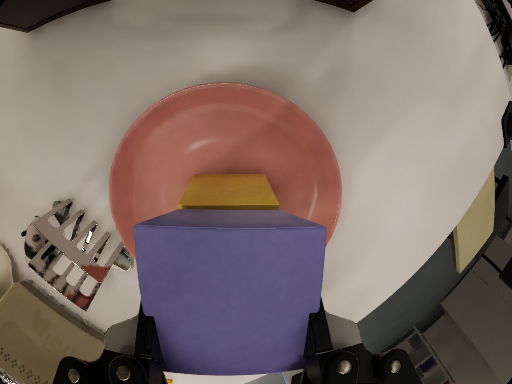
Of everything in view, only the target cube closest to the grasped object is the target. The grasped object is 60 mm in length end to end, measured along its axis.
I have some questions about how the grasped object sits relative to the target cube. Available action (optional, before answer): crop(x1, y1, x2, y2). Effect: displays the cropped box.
crop(50, 94, 340, 384)
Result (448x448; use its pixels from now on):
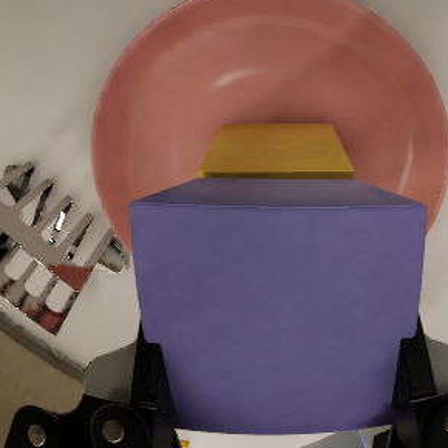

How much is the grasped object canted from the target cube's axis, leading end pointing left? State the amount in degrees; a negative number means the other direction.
0

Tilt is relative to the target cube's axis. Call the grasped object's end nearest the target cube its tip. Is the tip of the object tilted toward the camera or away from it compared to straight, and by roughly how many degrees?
Away from the camera, 21°

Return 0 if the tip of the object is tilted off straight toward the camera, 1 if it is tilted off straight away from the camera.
1

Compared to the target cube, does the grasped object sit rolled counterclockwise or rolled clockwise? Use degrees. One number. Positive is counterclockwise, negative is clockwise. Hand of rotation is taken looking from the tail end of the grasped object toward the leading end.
-1

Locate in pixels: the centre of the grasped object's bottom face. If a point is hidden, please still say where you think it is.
x=278, y=257

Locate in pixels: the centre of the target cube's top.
x=276, y=238

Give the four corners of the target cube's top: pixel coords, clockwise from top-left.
x=195, y=171, x=356, y=170, x=343, y=288, x=214, y=290

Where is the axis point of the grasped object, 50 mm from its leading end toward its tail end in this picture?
x=279, y=322

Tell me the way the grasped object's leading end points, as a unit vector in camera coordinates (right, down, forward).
[-0.12, 0.00, 0.99]

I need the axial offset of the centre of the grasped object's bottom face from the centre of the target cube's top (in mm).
13 mm

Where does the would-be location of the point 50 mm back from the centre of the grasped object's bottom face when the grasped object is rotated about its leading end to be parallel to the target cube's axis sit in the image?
x=281, y=373

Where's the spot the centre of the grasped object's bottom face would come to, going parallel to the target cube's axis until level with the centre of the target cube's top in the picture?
x=277, y=237
